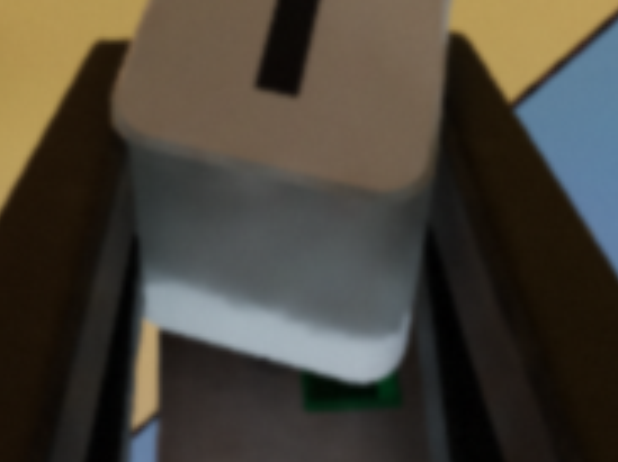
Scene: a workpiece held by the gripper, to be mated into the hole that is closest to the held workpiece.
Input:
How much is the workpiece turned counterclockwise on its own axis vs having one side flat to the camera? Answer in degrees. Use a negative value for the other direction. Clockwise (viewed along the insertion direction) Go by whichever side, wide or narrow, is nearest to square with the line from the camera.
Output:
-9
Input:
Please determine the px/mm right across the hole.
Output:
9.5
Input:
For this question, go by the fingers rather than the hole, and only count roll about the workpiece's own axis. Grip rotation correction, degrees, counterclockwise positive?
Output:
+14°
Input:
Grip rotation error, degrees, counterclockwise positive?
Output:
-14°
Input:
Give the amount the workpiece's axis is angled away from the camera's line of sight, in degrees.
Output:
26°
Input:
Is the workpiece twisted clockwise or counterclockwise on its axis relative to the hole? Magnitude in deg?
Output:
Clockwise, 17°
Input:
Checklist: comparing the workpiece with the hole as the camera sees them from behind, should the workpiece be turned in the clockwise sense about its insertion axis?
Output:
No
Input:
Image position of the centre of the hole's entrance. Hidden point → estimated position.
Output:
x=341, y=309
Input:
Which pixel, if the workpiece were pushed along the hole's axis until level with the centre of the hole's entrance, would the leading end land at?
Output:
x=279, y=306
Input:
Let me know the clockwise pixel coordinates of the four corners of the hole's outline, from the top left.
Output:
x=293, y=231, x=371, y=228, x=396, y=398, x=308, y=401
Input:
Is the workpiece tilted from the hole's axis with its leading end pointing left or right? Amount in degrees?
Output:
0°
